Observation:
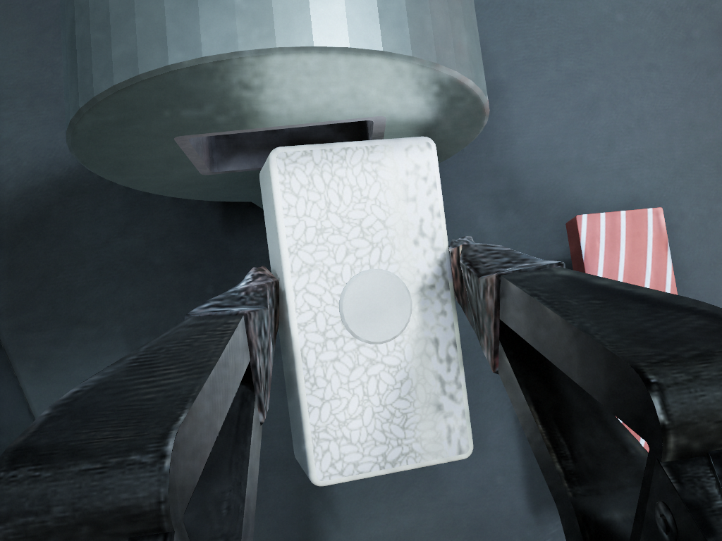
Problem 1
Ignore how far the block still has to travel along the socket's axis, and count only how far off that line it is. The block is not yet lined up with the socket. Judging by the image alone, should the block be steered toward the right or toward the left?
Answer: Toward the left
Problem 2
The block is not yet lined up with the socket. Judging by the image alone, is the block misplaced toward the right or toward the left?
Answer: Toward the right
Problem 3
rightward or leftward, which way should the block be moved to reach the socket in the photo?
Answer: leftward
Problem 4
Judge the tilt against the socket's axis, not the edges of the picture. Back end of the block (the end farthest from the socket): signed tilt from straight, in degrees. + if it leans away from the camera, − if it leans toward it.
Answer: 8°
